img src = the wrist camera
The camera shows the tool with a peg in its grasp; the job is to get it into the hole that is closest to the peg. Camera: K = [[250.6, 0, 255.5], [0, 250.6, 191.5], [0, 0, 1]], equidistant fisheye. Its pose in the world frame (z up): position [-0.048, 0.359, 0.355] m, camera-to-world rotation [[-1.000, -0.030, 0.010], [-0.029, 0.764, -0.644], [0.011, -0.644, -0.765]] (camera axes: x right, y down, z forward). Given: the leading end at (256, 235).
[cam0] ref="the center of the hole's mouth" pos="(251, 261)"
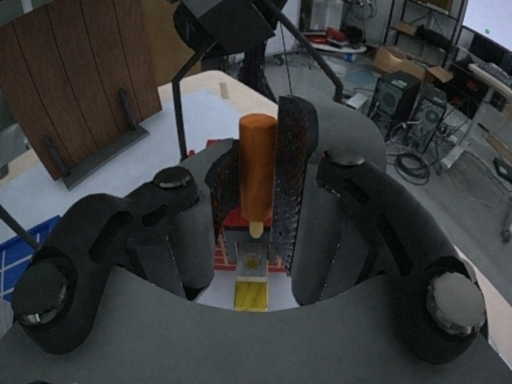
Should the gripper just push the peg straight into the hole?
No. Swing the peg's tail end 11 degrees to the near side, pivoting on its leading end. Shift the peg 2.0 mm left and 5.8 mm to the near side. Then guide it straight in.
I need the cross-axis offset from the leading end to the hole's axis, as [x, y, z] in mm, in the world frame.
[1.8, 5.9, 0.0]
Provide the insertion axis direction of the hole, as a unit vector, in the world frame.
[0.00, 0.00, -1.00]
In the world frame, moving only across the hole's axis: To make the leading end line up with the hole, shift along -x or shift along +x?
+x
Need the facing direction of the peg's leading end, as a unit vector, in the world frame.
[-0.01, 0.20, -0.98]
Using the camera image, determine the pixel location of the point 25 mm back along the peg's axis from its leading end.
(256, 196)
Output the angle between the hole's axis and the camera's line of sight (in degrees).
24
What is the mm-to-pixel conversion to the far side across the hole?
1.7
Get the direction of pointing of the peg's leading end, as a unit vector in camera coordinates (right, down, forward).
[-0.01, 0.78, 0.62]
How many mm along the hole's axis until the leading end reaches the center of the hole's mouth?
17.3 mm
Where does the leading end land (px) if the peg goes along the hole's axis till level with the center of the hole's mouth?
(255, 251)
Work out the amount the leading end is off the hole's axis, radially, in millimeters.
6.2
